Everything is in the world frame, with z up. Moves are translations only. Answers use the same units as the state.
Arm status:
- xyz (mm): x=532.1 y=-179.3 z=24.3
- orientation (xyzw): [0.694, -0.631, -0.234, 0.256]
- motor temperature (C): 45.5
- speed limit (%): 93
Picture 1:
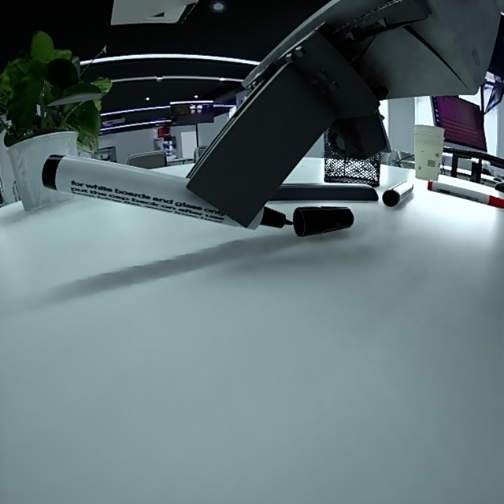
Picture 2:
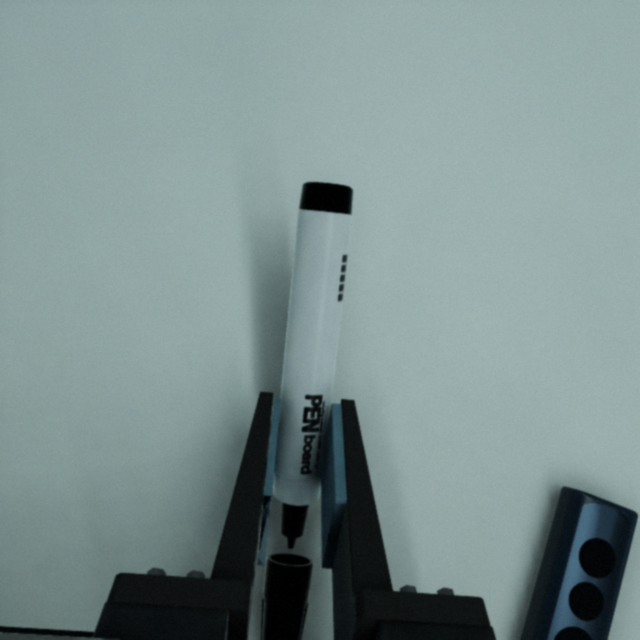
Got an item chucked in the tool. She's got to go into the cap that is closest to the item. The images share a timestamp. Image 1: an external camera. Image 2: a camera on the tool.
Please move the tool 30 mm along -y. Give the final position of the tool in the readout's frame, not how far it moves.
x=532.1 y=-209.3 z=24.3
